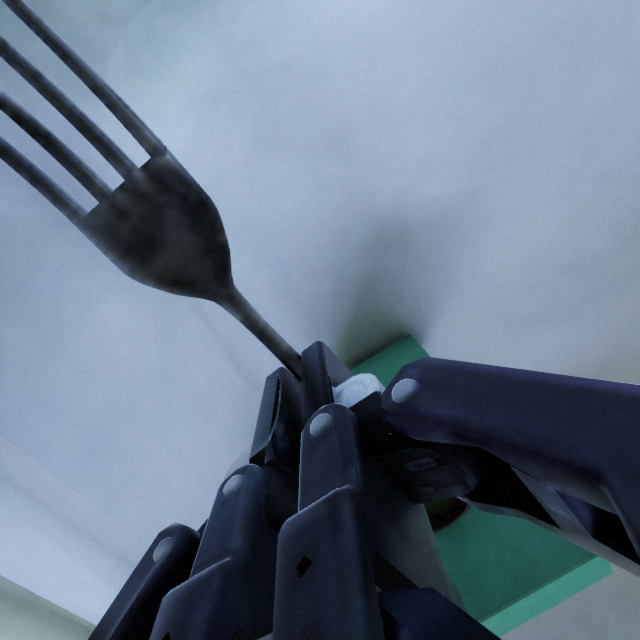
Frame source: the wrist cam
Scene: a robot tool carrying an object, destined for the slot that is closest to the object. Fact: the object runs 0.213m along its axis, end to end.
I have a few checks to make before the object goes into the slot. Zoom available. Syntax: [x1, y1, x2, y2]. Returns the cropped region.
[380, 460, 520, 600]
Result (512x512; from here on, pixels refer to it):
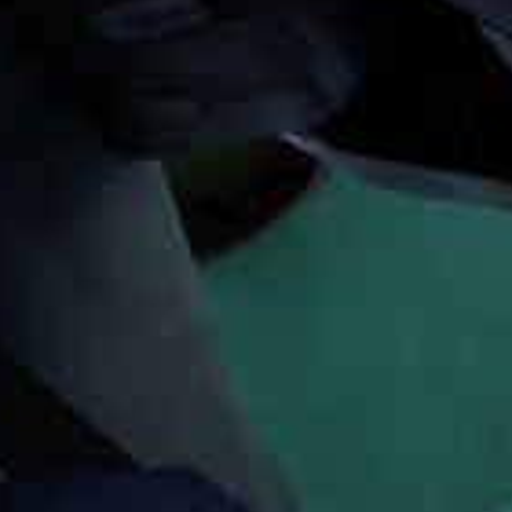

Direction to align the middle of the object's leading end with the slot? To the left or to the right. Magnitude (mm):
Left, 2.8 mm

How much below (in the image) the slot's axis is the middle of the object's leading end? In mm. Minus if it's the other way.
-1.8

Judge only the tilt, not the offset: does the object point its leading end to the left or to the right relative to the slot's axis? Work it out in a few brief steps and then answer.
Leading end at (242, 184)
10 mm back along its center line: (203, 145)
If it were straight, that would be at (214, 143)
The difference has a component of 11.8 px to the left
At about 8.83 px/mm, that's 11.8 / 8.83 = 1.3 mm
Its rear end leans asin(1.3 / 10) = 7° that way, so its leading end points to the right
Answer: Right

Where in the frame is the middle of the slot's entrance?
(226, 209)

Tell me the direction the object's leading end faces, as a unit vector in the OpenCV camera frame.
[0.60, 0.66, 0.45]

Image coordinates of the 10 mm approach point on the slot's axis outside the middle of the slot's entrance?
(197, 168)

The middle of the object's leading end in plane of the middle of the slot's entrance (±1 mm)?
Yes

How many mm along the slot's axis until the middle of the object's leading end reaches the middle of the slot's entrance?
0.8 mm

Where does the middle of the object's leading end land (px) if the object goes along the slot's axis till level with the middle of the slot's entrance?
(245, 188)

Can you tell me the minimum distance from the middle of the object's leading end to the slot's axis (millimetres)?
3.3 mm
